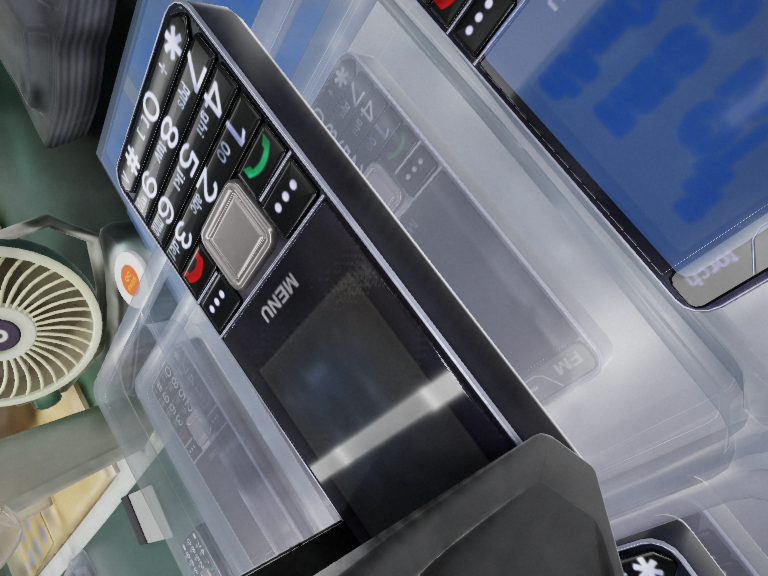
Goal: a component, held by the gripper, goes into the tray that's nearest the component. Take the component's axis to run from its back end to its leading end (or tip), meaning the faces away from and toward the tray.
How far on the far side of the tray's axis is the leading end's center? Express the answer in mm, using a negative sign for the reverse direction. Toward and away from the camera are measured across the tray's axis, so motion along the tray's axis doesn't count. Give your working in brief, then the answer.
Leading end at x=339, y=293, tray at x=398, y=270
Gap along the axis ≈ 25.6 mm
Pushed straight in, it lands at x=408, y=271
Its miss has a component of 10.1 px towards the camera
Scale that way ≈ 3.08 px/mm
Offset = 10.1 / 3.08 = 3.3 mm
Final answer: -3.3

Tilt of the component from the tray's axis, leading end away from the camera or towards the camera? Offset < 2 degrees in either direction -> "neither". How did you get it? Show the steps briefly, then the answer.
If it were straight, the component would be seen about 46° from end-on
It's seen about 46° from end-on
Its back end leans 46 - 46 = 0°
Final answer: neither

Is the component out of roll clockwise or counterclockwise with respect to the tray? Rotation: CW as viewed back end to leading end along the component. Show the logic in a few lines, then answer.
Across its leading end, its midline runs from x=197, y=98 to x=508, y=525
Matched to the tray, that would run from x=194, y=105 to x=515, y=522
So it's rolled about 2° clockwise
Final answer: Clockwise

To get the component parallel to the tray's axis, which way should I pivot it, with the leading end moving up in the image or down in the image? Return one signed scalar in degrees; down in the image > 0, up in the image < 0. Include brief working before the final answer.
Leading end at x=339, y=293
10 mm back along its center line: x=306, y=307
If it were straight, that would be at x=304, y=304
The difference has a component of 3.8 px down in the image
At about 4.99 px/mm, that's 3.8 / 4.99 = 0.8 mm
Its back end leans asin(0.8 / 10) = 5° that way, so its leading end points up in the image
Final answer: 5

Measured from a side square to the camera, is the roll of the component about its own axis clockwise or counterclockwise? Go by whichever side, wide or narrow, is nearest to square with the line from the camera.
Counterclockwise
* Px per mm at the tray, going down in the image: 3.9
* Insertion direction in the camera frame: [0.62, -0.21, 0.75]
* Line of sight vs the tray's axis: 39 degrees
